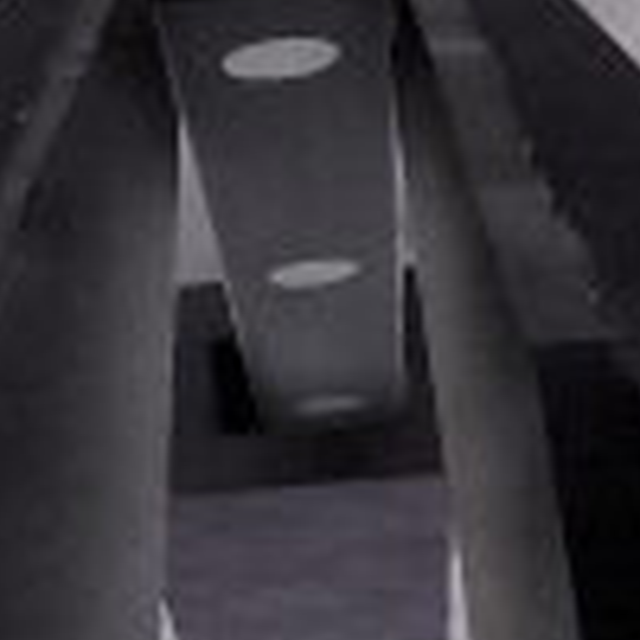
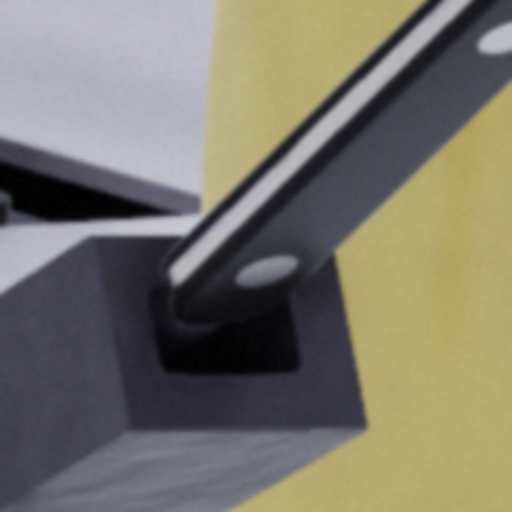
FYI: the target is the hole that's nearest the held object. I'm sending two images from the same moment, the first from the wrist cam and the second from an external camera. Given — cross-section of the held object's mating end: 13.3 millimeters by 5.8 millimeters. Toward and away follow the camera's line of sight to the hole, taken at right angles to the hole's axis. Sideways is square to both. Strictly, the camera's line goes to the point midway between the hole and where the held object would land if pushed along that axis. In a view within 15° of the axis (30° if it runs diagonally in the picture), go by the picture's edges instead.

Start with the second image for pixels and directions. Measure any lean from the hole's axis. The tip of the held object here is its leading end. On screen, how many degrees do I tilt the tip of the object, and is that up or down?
8.0°, up
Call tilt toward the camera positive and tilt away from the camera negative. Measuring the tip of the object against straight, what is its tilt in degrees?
+4.3°
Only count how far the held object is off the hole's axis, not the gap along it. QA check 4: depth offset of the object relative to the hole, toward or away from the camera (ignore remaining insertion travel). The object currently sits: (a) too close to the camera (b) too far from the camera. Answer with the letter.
a
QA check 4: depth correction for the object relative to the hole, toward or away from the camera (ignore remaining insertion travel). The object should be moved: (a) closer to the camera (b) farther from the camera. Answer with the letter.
b
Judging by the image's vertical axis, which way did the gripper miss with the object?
Up
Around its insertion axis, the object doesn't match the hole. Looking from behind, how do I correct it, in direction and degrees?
Clockwise by 2.4°
